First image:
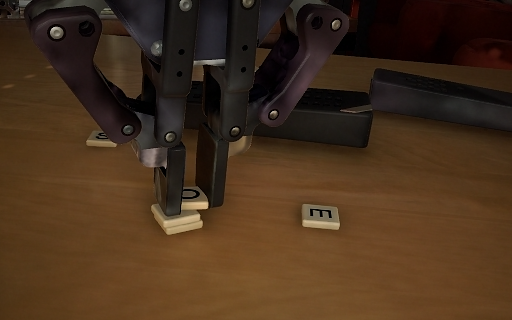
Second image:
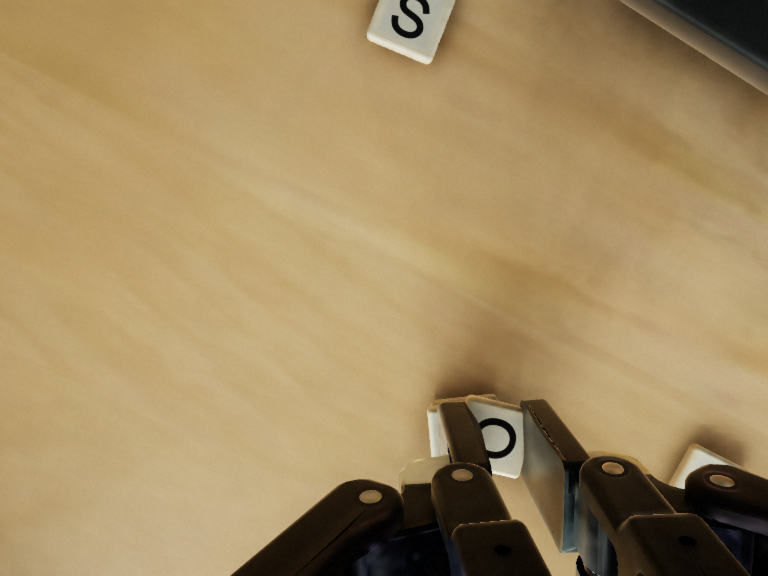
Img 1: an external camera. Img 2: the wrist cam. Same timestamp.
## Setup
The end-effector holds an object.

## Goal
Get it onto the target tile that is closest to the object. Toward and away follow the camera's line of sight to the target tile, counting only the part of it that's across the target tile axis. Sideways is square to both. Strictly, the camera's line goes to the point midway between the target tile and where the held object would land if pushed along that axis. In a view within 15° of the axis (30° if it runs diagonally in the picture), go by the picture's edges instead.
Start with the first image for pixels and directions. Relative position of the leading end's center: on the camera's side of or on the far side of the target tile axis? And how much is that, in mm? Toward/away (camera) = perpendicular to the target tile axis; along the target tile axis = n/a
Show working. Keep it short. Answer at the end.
The first image: leading end at [187, 201], target tile at [175, 208]
The second image: leading end at [491, 434], target tile at [465, 439]
Let g be the gap along the axis, d the offset away from the first image's camera, and s the offset to the right in the first image
s ≈ 5.7 mm
In the first image it looks 3.6 mm out along the axis: 0.88 g + 0.48 d - 0.01 s = 3.6
In the second image it looks 1.8 mm out along the axis: 0.36 g - 0.67 d + 0.65 s = 1.8
Solving: g = 2.0 mm, d = 3.9 mm
=> far side, 3.9 mm
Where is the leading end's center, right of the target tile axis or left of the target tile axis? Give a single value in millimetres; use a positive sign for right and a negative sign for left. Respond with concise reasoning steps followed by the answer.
Leading end at [187, 201], target tile at [175, 208]
Gap along the axis ≈ 1.9 mm
Pushed straight on, it lands at [187, 205]
Its miss has a component of 11.9 px right
Scale that way ≈ 2.07 px/mm
Offset = 11.9 / 2.07 = 5.7 mm
=> 5.7
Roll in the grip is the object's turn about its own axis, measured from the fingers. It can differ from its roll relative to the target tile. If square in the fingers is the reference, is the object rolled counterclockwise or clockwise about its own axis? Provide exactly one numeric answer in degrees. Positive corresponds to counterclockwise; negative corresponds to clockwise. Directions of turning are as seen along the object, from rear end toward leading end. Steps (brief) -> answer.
Across its leading end, its midline runs from [168, 202] to [206, 201]
Square in the fingers, that would run from [169, 204] to [205, 198]
So it's rolled about 16° clockwise
=> -16
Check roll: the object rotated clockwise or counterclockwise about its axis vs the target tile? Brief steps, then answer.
Across its leading end, its midline runs from [168, 202] to [206, 201]
Matched to the target tile, that would run from [169, 205] to [205, 198]
So it's rolled about 20° clockwise
=> clockwise
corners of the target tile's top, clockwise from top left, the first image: [150, 203], [186, 197], [201, 214], [164, 221]
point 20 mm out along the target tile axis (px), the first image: [176, 171]
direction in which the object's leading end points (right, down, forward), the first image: [-0.06, 0.92, 0.38]
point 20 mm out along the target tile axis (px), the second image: [479, 467]
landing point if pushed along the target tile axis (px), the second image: [489, 431]
